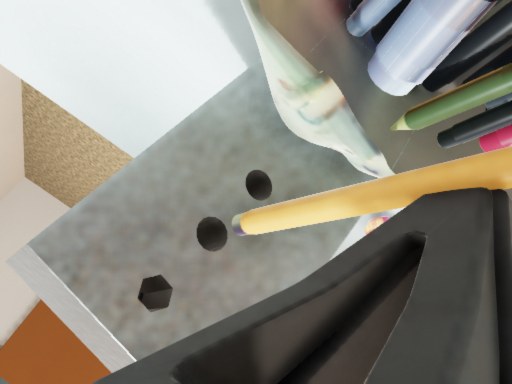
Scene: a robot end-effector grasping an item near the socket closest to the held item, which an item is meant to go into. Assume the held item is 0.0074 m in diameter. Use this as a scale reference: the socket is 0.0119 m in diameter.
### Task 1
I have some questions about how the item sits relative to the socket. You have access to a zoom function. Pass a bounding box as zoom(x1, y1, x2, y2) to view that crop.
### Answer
zoom(150, 130, 320, 300)
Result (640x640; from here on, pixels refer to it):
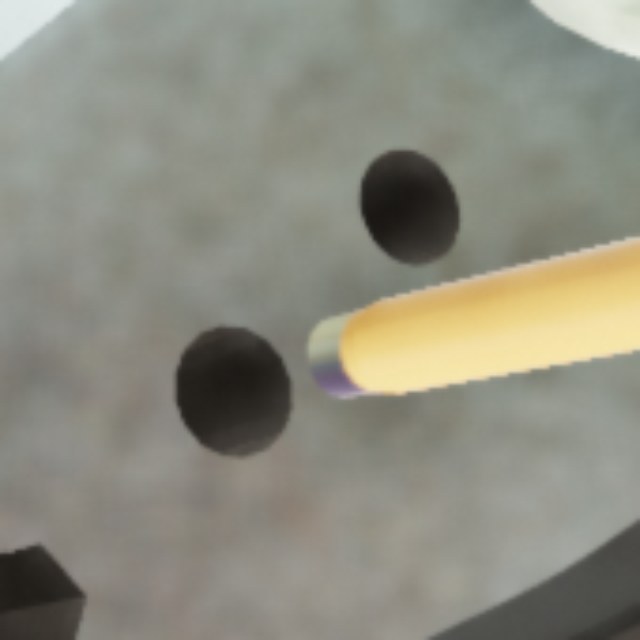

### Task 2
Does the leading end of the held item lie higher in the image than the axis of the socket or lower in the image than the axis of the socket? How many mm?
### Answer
lower, 0.1 mm

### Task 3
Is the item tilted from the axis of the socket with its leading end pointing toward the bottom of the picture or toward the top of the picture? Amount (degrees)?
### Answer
up, 4 degrees

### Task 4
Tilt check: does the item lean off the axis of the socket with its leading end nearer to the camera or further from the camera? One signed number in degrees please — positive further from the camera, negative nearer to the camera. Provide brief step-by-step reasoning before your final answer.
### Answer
Leading end at (330, 359)
30 mm back along its center line: (588, 304)
If it were straight, that would be at (557, 280)
The difference has a component of 22.9 px further from the camera
At about 10.81 px/mm, that's 22.9 / 10.81 = 2.1 mm
Its tail end leans asin(2.1 / 30) = 4° that way, so its leading end points nearer to the camera
Answer: -4

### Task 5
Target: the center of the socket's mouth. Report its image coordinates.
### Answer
(234, 391)

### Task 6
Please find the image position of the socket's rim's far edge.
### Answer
(288, 372)

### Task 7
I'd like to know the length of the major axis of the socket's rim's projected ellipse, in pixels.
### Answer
135 px

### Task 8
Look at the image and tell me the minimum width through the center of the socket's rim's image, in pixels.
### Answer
115 px

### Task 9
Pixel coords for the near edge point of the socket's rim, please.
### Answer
(178, 411)

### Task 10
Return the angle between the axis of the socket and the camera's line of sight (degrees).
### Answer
31 degrees

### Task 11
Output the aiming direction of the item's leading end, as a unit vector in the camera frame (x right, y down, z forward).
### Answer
[-0.63, 0.18, 0.76]

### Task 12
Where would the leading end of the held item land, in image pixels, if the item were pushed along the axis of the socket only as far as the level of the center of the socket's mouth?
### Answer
(227, 395)

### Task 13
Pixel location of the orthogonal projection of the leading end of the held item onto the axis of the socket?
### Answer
(337, 355)
